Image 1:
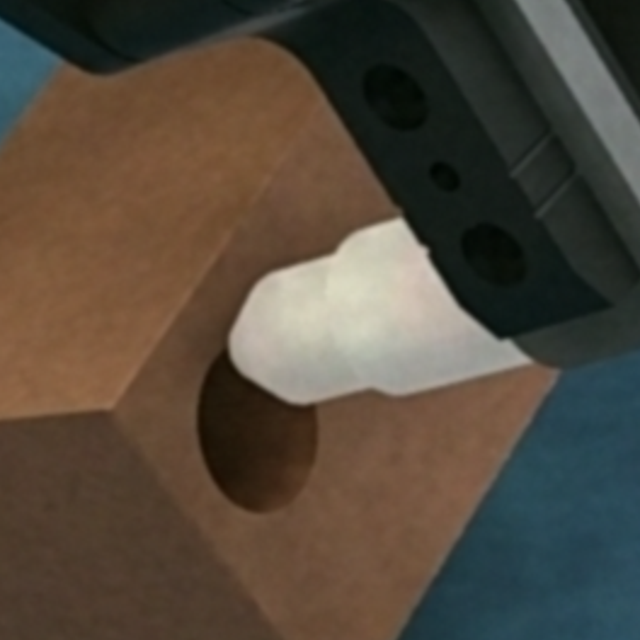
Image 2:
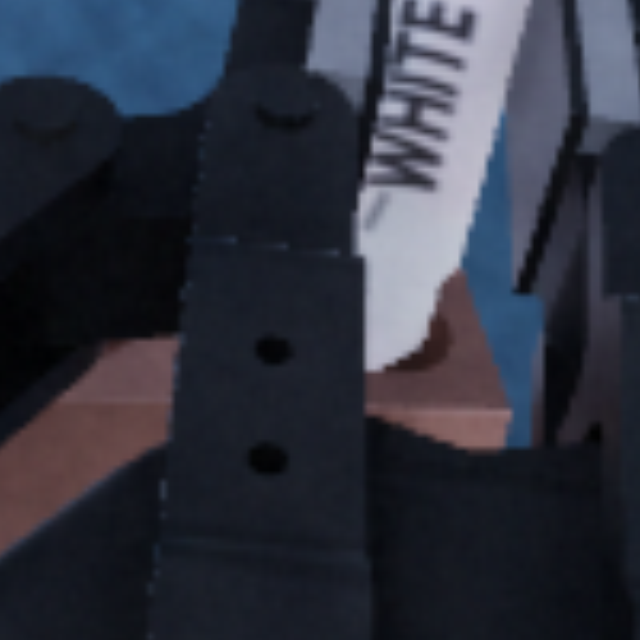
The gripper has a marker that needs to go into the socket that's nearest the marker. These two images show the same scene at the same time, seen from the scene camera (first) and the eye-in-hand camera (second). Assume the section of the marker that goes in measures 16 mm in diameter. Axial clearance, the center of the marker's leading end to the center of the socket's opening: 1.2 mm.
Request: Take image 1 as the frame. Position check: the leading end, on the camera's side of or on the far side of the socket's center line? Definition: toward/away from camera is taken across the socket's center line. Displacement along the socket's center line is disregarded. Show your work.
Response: Image 1: leading end at (252, 348), socket at (258, 425)
Image 2: leading end at (366, 353), socket at (387, 329)
Let g be the gap along the axis, d the offset away from image 1's camera, and s the offset downward in image 1
s ≈ -7.5 mm
In image 1 it looks 0.1 mm out along the axis: 0.72 g + 0.69 d + 0.01 s = 0.1
In image 2 it looks -1.8 mm across the axis (right is positive): -0.93 d + 0.36 s = -1.8
Solving: g = 1.2 mm, d = -1.0 mm
Answer: Camera's side
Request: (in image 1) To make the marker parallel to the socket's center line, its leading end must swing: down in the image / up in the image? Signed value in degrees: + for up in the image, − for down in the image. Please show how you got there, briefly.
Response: Leading end at (252, 348)
20 mm back along its center line: (394, 308)
If it were straight, that would be at (405, 332)
The difference has a component of 24.5 px up in the image
At about 10.65 px/mm, that's 24.5 / 10.65 = 2.3 mm
Its back end leans asin(2.3 / 20) = 7° that way, so its leading end points down in the image
Answer: 7
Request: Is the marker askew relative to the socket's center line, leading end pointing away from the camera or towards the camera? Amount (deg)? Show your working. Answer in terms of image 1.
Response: If it were straight, the marker would be seen about 46° from end-on
It's seen about 44° from end-on
Its back end leans 46 - 44 = 2° towards the camera, so its leading end points away from the camera
Answer: Away, 2°
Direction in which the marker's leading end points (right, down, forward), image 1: [-0.69, 0.18, 0.70]
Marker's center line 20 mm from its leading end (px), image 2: (394, 236)
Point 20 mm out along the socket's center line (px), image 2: (418, 202)
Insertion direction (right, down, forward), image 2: [-0.19, 0.84, 0.51]
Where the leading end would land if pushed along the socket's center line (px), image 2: (365, 360)
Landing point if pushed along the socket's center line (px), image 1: (243, 349)
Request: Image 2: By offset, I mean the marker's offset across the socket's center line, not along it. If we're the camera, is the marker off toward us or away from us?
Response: toward us
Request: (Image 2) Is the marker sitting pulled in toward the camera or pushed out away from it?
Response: Pulled in toward the camera, 7.3 mm.
